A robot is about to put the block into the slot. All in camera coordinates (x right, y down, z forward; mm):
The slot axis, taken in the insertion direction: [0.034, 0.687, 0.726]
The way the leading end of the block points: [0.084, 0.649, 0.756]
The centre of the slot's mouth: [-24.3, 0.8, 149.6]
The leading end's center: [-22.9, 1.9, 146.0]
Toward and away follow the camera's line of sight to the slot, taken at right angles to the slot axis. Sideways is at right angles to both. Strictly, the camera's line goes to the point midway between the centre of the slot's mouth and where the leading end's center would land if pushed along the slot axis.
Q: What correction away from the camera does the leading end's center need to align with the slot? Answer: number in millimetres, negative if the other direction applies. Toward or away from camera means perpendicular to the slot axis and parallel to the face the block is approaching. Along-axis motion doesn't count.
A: 3.5
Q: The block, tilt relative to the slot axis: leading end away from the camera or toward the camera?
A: Away
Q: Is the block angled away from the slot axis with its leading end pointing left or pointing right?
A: Right
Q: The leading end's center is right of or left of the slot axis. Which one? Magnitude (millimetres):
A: Right, 0.6 mm
